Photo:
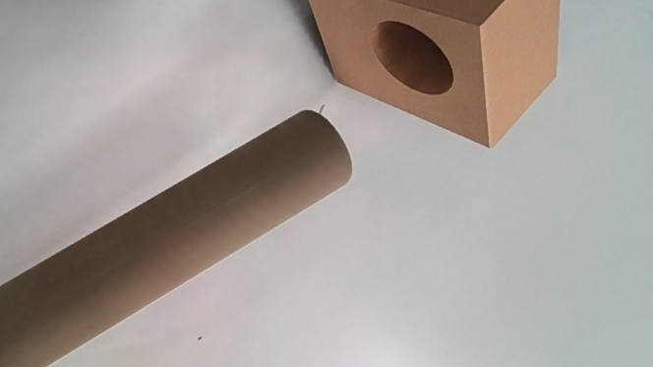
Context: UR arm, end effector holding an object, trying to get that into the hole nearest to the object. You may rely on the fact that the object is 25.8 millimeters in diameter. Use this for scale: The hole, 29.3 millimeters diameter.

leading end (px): (329, 144)
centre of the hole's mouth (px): (410, 59)
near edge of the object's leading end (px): (341, 131)
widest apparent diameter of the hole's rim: 98 px
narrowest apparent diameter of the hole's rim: 53 px
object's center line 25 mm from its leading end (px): (259, 185)
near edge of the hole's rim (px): (430, 38)
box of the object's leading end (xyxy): [304, 107, 356, 180]
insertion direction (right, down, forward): [0.69, -0.71, 0.13]
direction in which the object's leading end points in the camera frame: [0.86, -0.50, 0.14]
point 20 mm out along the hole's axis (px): (367, 104)
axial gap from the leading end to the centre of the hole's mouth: 36.6 mm
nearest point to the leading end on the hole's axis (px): (331, 142)
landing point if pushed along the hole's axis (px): (407, 61)
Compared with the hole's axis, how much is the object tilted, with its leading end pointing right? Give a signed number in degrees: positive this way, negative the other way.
+15
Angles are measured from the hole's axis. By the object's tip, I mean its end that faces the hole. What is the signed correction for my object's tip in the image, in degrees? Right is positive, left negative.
-15°
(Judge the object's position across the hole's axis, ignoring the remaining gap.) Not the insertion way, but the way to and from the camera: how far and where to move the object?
1.9 mm closer to the camera
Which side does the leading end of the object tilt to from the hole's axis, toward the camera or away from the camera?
away
